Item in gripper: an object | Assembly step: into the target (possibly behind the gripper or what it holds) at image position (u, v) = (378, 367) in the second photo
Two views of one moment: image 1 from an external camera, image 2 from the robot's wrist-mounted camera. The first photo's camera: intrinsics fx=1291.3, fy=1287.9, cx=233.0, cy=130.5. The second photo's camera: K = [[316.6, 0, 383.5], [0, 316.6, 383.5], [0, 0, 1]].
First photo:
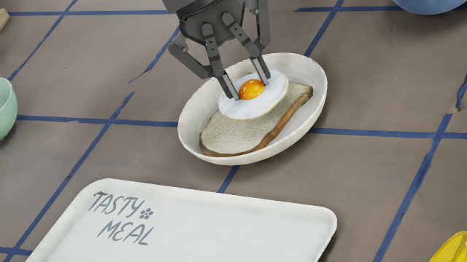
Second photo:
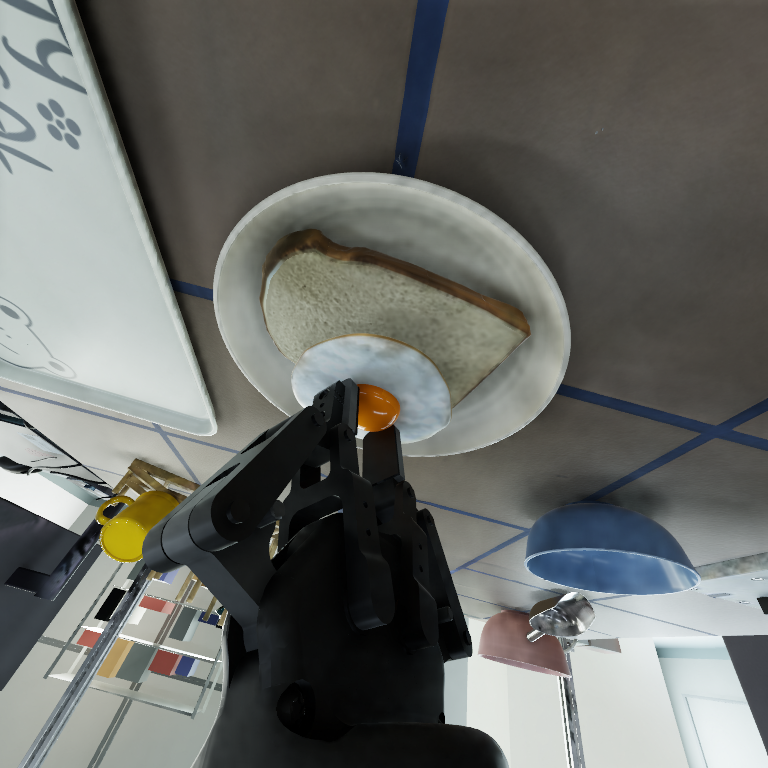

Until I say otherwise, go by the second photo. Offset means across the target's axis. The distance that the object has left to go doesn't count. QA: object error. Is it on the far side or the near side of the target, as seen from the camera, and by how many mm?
Far side, 10.9 mm
